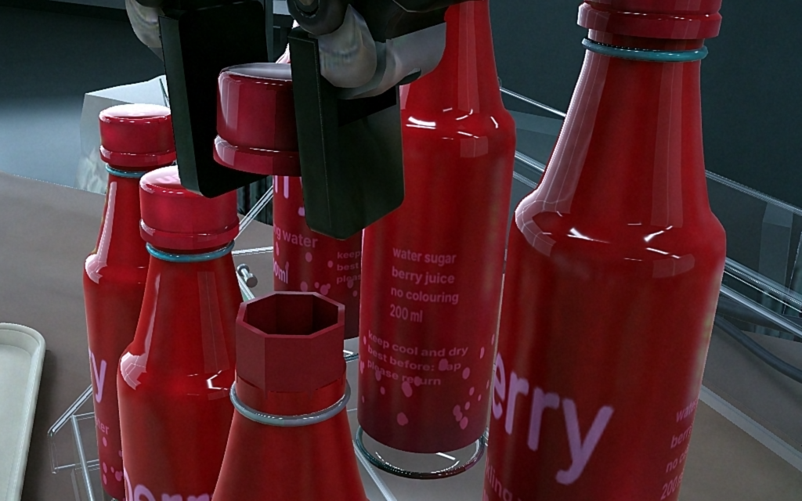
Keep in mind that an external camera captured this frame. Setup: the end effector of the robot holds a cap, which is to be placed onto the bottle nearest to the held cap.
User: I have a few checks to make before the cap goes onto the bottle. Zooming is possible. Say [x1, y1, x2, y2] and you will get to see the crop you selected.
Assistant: [60, 40, 440, 420]
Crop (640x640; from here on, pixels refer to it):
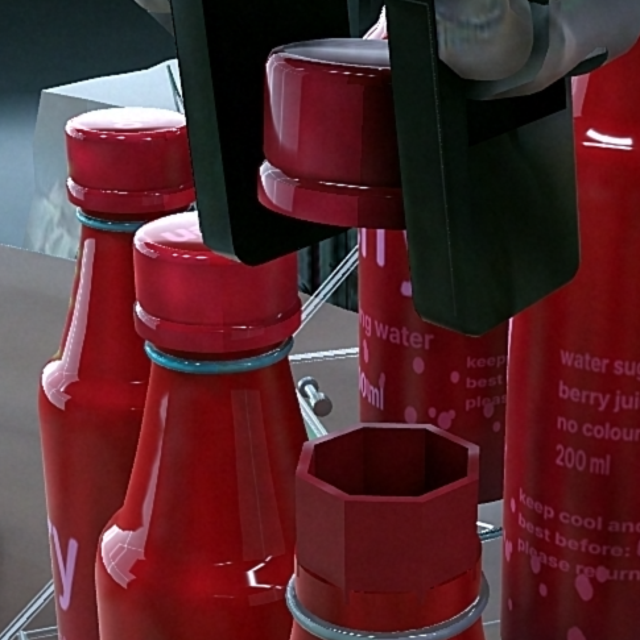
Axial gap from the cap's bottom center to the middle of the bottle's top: 33.3 mm
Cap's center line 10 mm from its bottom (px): [386, 116]
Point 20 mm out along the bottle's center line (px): [390, 311]
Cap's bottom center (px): [383, 201]
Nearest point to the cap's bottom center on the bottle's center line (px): [390, 205]
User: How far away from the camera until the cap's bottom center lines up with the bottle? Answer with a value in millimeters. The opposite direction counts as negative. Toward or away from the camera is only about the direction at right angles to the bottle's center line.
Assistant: -1.6
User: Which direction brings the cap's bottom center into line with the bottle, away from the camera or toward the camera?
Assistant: Toward
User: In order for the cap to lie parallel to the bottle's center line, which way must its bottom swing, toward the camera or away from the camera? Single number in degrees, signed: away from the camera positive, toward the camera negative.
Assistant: 3.9
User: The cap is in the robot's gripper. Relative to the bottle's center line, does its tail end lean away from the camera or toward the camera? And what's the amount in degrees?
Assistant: Away, 3.9°
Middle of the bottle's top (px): [389, 460]
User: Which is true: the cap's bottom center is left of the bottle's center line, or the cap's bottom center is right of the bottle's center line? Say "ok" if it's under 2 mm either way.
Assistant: ok
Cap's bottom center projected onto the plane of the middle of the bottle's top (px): [383, 454]
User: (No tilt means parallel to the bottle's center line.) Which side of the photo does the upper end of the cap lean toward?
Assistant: The right.
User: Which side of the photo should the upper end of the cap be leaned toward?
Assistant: The left.
